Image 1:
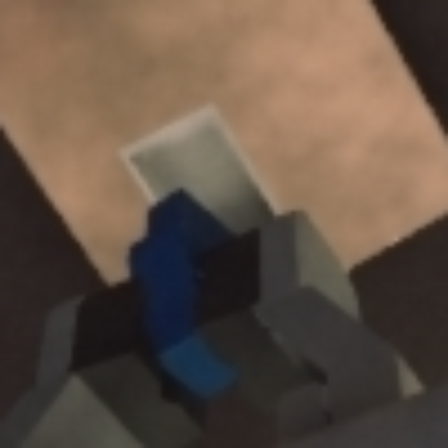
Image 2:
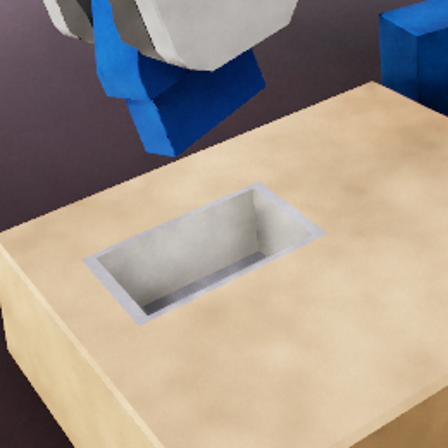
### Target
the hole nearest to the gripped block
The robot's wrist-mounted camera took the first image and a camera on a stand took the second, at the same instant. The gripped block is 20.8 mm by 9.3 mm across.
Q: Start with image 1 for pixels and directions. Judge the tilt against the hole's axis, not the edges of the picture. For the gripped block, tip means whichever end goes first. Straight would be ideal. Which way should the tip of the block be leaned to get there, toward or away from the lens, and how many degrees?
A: Away from the lens, 14°

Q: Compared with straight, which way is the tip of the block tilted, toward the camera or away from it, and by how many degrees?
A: Toward the camera, 14°

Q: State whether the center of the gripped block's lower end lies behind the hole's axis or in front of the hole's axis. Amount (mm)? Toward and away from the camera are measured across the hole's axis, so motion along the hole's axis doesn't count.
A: In front, 2 mm

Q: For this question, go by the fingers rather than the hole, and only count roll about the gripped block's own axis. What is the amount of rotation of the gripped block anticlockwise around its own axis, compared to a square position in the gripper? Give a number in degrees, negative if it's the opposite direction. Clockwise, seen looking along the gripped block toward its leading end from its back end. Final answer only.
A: 12

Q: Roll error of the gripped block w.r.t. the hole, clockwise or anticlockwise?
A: Anticlockwise

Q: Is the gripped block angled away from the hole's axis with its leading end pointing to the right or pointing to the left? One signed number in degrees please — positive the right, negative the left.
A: 7

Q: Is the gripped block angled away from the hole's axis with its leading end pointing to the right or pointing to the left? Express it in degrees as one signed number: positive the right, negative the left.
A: 7

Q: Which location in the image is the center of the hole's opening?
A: x=212, y=202

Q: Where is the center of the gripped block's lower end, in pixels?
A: x=207, y=235

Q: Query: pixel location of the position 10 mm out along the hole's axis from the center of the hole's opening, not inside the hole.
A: x=217, y=227

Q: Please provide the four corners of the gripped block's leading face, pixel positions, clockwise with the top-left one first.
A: x=147, y=209, x=180, y=186, x=265, y=259, x=232, y=281

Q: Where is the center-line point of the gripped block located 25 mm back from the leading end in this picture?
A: x=203, y=358

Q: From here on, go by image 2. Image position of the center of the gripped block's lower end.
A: x=208, y=118

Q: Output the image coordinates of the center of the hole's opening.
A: x=205, y=246

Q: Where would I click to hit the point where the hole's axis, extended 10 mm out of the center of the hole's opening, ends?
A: x=198, y=178

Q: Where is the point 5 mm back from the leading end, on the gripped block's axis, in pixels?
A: x=194, y=84

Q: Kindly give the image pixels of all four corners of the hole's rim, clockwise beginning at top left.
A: x=93, y=258, x=253, y=188, x=316, y=233, x=147, y=315

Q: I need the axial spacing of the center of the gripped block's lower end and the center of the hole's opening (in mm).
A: 17 mm

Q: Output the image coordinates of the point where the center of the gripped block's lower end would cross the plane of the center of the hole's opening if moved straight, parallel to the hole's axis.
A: x=220, y=236

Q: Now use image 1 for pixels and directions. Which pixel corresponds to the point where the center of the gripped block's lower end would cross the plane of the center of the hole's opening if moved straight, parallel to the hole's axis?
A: x=200, y=189
